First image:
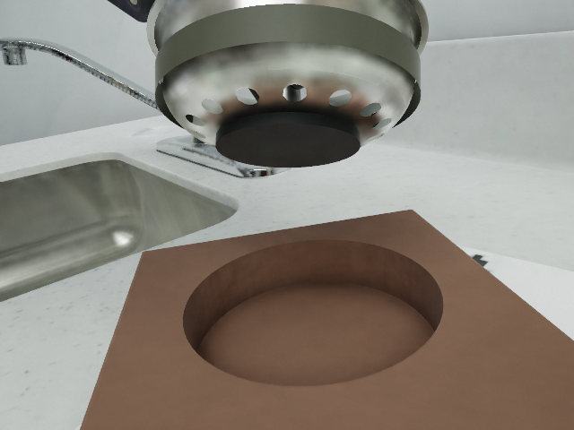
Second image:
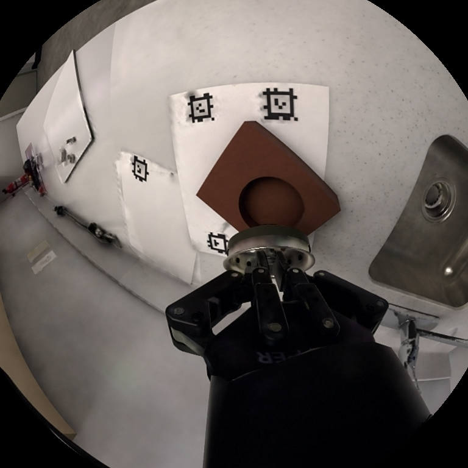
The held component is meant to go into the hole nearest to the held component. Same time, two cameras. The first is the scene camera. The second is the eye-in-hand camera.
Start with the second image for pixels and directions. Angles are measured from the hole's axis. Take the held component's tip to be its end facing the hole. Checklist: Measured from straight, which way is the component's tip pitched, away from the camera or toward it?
The tip is pitched 20° toward the camera.
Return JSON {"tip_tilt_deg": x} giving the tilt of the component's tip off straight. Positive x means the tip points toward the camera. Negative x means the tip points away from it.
{"tip_tilt_deg": 20}
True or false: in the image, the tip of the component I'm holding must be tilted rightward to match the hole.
True
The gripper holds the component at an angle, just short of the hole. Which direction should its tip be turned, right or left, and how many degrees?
Right, 24 degrees
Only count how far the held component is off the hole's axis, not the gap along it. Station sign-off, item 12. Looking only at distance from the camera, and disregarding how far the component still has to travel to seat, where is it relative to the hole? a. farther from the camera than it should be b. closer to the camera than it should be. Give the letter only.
a
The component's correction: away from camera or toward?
Toward the camera.
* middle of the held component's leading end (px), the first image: (288, 149)
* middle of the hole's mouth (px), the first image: (309, 293)
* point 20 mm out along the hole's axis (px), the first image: (304, 235)
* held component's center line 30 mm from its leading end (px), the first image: (287, 53)
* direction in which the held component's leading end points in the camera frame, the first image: [0.00, 0.99, -0.15]
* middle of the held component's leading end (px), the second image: (267, 235)
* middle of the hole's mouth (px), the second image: (270, 209)
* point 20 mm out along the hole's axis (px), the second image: (266, 217)
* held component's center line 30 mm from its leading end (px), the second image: (269, 265)
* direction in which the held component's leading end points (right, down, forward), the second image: [0.04, -0.87, 0.49]
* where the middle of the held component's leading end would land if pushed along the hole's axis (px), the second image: (276, 214)
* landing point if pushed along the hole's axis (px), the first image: (301, 279)
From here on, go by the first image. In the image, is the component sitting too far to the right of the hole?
No
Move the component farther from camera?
No
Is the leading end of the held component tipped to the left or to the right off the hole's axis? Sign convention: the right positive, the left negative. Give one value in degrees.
-5
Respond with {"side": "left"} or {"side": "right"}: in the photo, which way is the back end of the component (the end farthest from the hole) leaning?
{"side": "right"}
